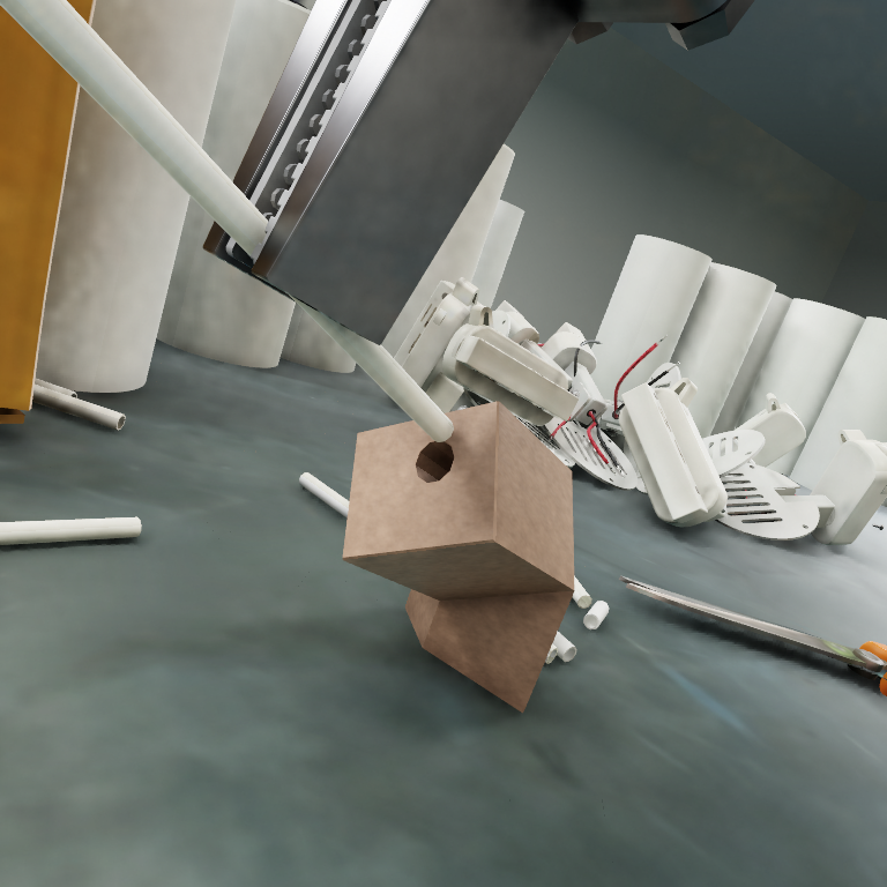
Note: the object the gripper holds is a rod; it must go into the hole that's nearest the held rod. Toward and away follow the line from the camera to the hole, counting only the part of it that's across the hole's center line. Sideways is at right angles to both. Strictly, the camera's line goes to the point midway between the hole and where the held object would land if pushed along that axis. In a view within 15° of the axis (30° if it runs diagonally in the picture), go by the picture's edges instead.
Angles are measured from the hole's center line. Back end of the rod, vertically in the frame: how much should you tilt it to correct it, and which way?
5°, down
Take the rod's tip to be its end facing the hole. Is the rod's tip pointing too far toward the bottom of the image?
Yes
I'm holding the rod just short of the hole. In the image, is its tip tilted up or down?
Down
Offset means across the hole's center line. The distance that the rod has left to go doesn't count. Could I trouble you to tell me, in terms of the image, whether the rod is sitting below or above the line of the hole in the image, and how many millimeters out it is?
Above, 6.0 mm
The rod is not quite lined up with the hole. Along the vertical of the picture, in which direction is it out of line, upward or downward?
Upward
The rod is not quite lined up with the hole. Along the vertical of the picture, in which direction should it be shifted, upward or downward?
Downward
